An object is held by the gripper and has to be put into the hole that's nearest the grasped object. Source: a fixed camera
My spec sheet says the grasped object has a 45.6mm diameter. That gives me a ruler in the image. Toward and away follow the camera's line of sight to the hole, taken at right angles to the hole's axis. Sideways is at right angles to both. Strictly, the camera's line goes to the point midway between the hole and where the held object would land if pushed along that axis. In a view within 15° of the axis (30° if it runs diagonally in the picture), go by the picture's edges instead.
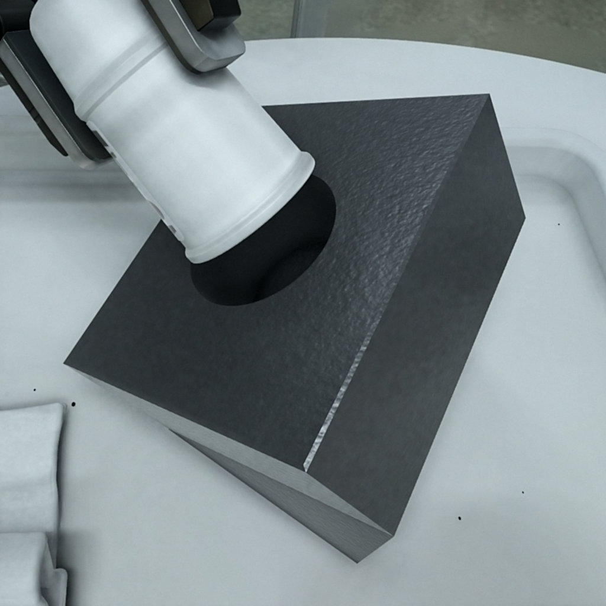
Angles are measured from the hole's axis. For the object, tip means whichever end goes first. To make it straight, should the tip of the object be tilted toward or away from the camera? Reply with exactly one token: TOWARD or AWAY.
AWAY
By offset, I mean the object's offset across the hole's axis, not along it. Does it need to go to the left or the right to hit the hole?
left
